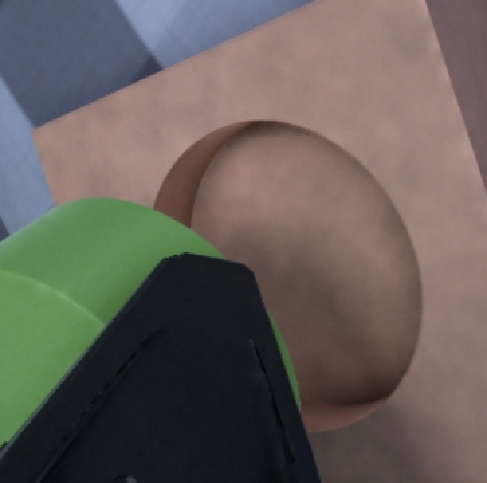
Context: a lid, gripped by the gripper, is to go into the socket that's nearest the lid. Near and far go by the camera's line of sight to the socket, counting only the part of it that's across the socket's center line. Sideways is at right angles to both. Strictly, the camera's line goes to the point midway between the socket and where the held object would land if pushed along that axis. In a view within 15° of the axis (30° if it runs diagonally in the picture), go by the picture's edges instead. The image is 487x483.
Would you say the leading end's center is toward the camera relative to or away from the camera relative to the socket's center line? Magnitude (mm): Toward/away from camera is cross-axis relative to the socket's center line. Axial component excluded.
0.0 mm

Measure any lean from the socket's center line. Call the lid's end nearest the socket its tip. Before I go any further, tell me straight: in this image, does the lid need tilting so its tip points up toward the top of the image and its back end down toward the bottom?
No

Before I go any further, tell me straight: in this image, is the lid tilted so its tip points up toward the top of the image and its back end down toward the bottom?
Yes

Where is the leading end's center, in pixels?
[147, 355]

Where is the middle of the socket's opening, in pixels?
[271, 280]

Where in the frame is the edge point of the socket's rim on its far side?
[166, 330]

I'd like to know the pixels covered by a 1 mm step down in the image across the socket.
6.0

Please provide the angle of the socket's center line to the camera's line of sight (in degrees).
37°

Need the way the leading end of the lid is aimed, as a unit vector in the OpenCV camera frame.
[0.59, -0.44, 0.68]

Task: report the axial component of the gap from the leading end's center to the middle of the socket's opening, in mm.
34.2 mm

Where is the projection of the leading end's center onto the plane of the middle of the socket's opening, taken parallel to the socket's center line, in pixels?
[277, 292]

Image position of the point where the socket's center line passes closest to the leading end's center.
[140, 340]
